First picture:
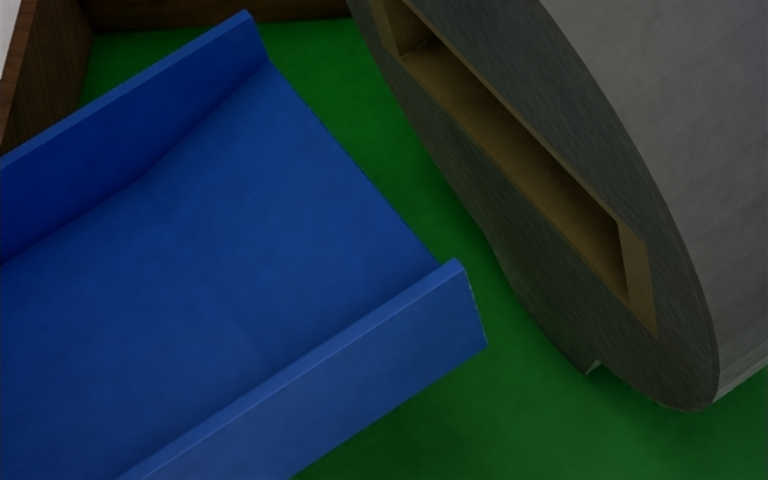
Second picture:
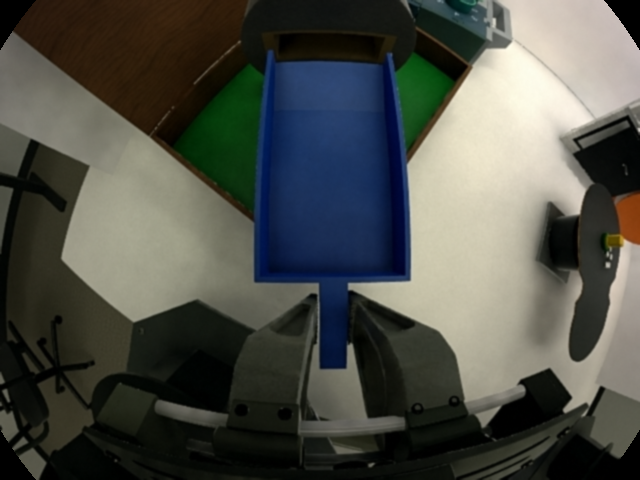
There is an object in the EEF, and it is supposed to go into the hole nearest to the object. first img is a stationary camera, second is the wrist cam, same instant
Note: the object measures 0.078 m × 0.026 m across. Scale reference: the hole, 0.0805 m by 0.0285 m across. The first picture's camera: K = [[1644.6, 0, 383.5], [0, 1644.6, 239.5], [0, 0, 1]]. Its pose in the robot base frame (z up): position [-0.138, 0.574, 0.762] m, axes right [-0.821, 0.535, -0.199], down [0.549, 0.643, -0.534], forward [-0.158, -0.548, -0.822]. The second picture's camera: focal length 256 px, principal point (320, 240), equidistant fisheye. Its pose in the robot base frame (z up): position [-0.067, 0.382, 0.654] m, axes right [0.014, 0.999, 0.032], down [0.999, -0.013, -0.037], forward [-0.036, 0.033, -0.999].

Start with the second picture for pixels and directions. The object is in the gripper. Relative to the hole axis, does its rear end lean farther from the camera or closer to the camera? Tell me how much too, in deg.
Closer, 0.6 deg
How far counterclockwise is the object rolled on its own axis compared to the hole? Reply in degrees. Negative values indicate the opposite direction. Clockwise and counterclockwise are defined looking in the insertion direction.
0.9
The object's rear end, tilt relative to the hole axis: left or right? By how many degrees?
Left, 0.7 deg
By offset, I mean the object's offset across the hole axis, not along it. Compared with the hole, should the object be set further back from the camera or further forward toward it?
Further back
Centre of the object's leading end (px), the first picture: (362, 170)
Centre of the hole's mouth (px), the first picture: (497, 131)
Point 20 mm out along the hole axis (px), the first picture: (413, 187)
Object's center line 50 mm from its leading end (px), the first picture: (133, 315)
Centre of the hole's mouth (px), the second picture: (328, 45)
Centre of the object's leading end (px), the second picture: (329, 61)
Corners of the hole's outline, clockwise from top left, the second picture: (273, 34), (385, 37), (377, 60), (277, 58)
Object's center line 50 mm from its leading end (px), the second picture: (330, 122)
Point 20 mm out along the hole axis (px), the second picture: (329, 64)
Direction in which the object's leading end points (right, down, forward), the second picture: [0.00, -1.00, 0.05]
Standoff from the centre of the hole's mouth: 28.1 mm
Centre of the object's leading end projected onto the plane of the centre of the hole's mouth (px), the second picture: (328, 34)
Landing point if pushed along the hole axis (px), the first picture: (484, 90)
